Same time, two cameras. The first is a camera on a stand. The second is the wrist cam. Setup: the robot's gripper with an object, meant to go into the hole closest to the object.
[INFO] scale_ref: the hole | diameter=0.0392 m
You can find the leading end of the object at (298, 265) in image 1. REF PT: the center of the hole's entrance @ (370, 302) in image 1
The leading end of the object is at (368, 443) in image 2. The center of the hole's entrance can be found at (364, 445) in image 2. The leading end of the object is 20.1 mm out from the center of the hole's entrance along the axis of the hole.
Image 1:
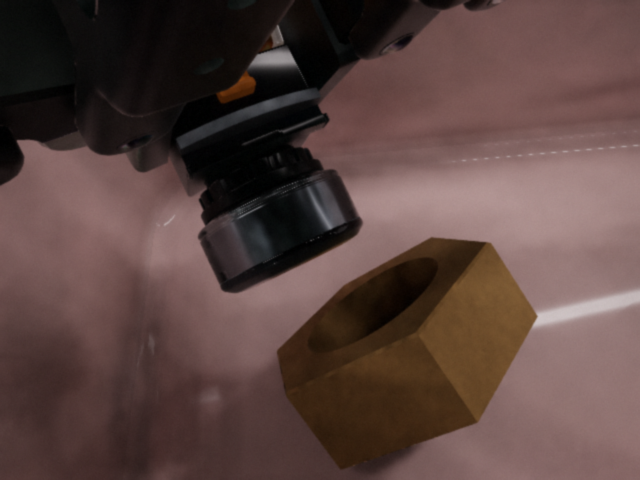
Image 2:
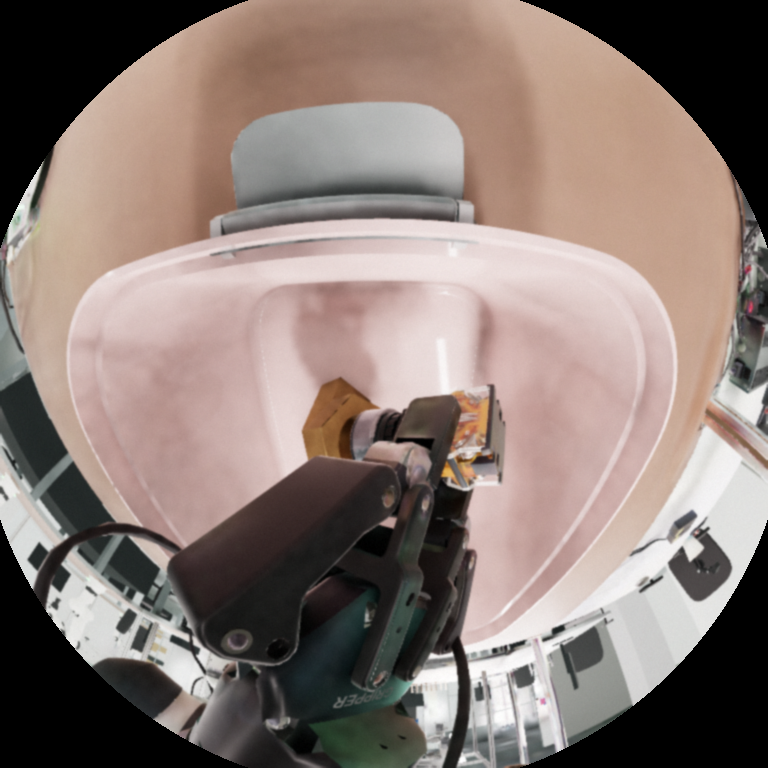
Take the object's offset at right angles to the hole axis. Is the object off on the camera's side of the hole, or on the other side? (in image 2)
the camera's side
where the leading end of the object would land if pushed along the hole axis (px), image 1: (348, 336)
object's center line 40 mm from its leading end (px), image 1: (221, 106)
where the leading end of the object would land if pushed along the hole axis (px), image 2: (345, 445)
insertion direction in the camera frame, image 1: [0.56, 0.82, 0.12]
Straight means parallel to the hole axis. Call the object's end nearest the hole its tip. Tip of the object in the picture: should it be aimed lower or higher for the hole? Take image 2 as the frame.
lower
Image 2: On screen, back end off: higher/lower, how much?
Lower, 3°
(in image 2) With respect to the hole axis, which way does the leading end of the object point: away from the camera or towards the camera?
towards
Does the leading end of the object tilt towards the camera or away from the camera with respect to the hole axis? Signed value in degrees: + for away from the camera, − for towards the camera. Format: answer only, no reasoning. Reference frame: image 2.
-12
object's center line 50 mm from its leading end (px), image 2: (461, 438)
